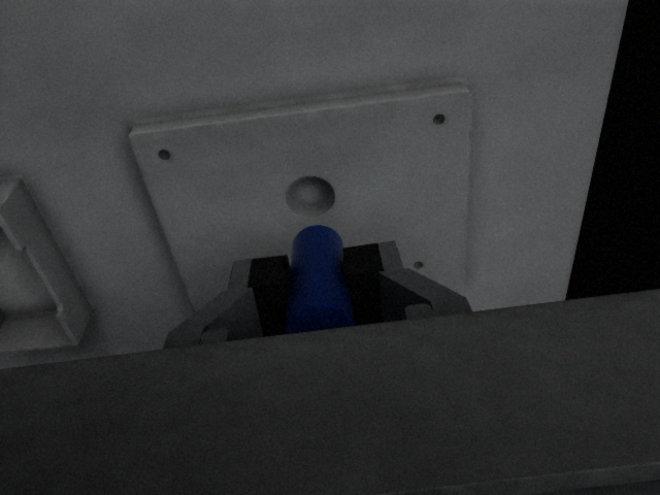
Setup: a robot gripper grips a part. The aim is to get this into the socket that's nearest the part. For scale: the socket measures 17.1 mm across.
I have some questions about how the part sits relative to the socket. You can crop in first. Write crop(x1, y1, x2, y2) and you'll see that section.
crop(70, 120, 440, 490)
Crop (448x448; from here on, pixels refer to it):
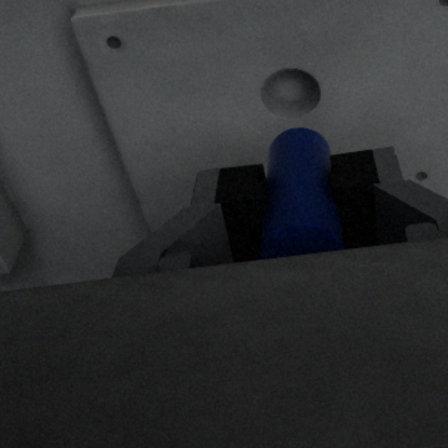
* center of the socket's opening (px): (290, 94)
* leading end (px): (299, 156)
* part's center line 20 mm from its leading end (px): (300, 191)
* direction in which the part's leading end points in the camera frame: [-0.03, -0.40, 0.91]
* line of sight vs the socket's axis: 33°
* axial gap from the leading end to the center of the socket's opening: 28.5 mm
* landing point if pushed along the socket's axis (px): (296, 95)

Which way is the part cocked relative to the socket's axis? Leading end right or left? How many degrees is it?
1° right

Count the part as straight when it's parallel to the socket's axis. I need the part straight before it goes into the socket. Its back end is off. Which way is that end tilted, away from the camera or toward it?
Toward the camera.

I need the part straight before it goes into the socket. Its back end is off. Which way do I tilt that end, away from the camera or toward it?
Away from the camera.
